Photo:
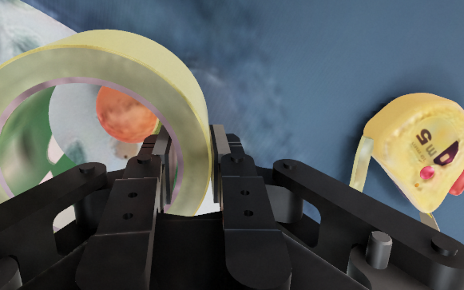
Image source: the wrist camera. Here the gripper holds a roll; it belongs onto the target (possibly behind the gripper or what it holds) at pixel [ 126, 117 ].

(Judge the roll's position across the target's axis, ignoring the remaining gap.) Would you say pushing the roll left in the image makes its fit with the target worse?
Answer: Yes

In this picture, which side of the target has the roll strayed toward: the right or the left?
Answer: It has strayed toward the left.

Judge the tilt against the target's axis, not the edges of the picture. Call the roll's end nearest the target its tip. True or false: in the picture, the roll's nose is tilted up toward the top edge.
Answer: True

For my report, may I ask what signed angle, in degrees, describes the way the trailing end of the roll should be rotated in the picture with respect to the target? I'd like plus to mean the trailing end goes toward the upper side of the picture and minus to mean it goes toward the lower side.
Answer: +4.0°
